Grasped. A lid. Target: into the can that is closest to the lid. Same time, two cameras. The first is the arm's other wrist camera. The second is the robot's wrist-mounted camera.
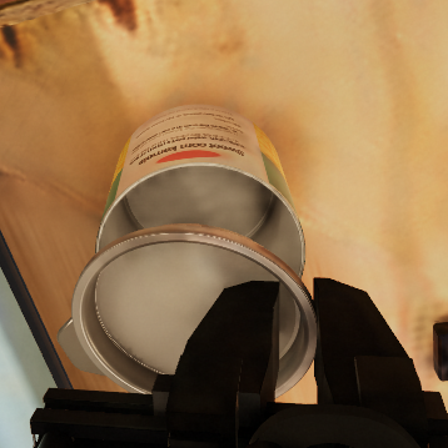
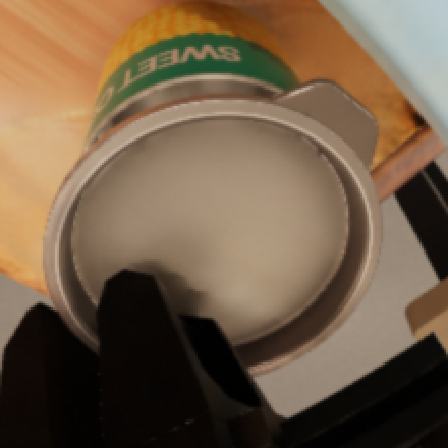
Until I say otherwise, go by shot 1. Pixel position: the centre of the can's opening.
[200, 258]

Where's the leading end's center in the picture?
[196, 306]

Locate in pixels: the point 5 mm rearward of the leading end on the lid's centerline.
[194, 320]

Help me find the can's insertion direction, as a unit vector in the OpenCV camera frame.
[0.00, -0.38, 0.93]

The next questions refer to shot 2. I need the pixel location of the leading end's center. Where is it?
[212, 243]

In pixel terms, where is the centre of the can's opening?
[209, 197]

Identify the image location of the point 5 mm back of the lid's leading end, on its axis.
[216, 258]

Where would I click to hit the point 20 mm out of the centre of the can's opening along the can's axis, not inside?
[217, 261]

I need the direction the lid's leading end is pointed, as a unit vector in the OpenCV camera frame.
[-0.06, -0.42, 0.91]

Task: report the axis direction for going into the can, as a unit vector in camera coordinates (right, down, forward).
[-0.02, -0.59, 0.81]

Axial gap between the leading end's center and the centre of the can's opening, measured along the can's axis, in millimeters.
18.5 mm

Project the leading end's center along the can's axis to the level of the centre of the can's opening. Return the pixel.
[206, 185]

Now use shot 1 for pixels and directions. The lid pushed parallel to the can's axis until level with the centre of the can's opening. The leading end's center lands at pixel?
[196, 268]

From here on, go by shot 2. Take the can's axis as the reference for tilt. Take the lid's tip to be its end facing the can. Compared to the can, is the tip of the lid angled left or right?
Left.

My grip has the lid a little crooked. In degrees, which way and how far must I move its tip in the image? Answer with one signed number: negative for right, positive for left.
-4°

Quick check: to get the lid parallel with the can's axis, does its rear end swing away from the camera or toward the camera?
away

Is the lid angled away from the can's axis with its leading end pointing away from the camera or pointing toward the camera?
away

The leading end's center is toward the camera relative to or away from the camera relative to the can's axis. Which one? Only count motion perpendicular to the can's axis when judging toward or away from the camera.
toward

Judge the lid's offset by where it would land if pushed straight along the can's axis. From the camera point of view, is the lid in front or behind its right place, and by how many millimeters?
In front, 3.5 mm

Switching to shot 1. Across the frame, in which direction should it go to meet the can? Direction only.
right

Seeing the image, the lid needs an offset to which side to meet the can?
The right
